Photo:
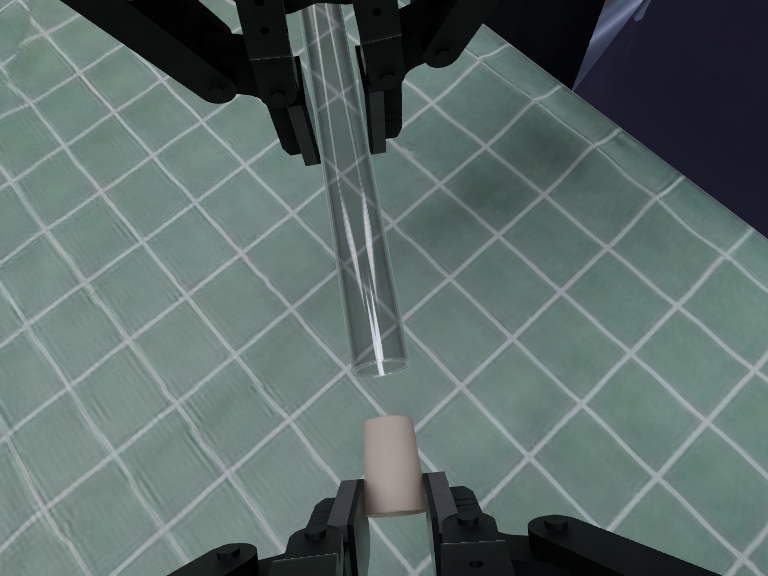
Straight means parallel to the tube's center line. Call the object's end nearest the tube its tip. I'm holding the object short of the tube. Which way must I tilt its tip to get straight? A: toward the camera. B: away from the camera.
A

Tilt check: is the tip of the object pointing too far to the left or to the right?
right

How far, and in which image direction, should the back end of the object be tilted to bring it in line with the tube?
5° to the right
